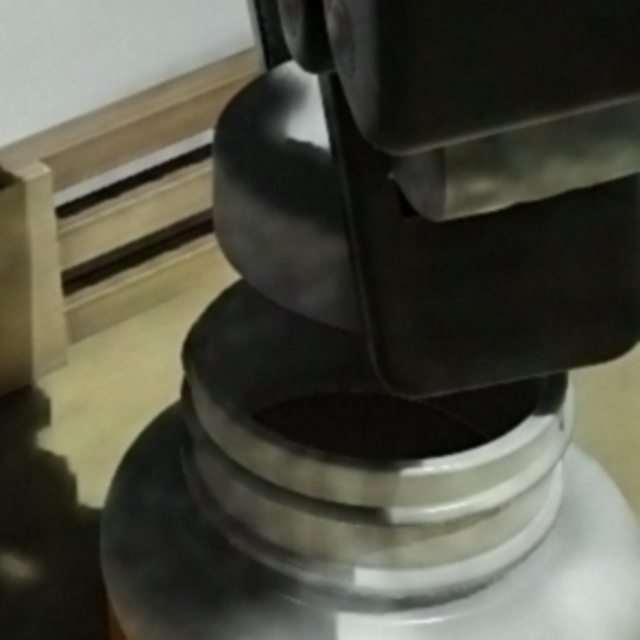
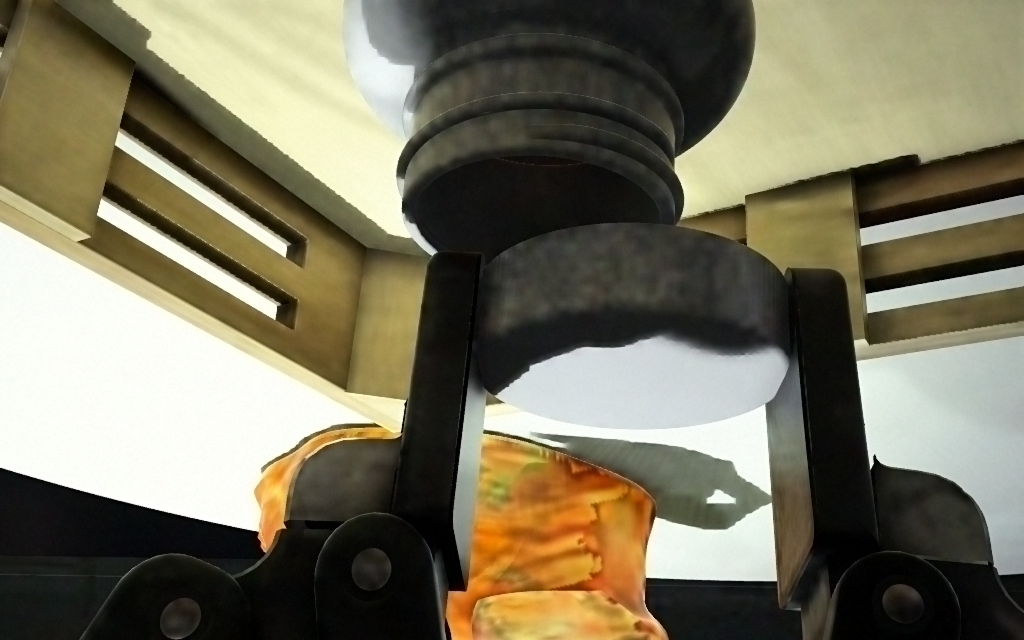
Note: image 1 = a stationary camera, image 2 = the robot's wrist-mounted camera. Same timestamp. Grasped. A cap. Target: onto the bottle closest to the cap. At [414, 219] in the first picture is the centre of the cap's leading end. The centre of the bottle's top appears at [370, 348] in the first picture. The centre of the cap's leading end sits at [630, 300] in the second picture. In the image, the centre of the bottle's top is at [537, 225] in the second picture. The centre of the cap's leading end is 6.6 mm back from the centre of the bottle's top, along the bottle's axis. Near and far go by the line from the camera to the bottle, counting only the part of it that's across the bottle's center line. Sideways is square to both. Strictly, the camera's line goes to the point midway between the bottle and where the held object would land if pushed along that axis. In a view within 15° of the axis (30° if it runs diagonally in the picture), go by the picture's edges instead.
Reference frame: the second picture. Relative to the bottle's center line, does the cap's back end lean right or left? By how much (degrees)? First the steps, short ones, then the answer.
Leading end at [630, 300]
10 mm back along its center line: [629, 370]
If it were straight, that would be at [629, 370]
The difference has a component of 0.4 px left
At about 7.88 px/mm, that's 0.4 / 7.88 = 0.1 mm
Its back end leans asin(0.1 / 10) = 1° that way, so its leading end points right
Answer: Left, 1°
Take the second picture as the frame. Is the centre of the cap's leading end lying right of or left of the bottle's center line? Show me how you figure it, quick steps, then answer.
Leading end at [630, 300], bottle at [537, 225]
Gap along the axis ≈ 6.6 mm
Pushed straight on, it lands at [630, 256]
Its miss has a component of 94.5 px right
Scale that way ≈ 7.64 px/mm
Offset = 94.5 / 7.64 = 12.4 mm
Answer: Right
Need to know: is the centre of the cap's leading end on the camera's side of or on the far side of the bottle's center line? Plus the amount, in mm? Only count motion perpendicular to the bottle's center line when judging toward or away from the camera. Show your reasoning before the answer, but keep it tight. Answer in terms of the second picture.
The second picture: leading end at [630, 300], bottle at [537, 225]
The first picture: leading end at [414, 219], bottle at [370, 348]
Let g be the gap along the axis, d the offset away from the second picture's camera, and s the offset to the right in the second picture
s ≈ 12.4 mm
In the second picture it looks 9.1 mm out along the axis: 0.86 g + 0.5 d - 0.03 s = 9.1
In the first picture it looks 3.4 mm across the axis (right is positive): 0.96 d - 0.3 s = 3.4
Solving: g = 6.7 mm, d = 7.4 mm
Answer: Far side, 7.4 mm
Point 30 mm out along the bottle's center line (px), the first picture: [387, 87]
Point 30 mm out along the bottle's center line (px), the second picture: [525, 448]
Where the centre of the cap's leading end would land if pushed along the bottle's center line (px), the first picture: [410, 269]
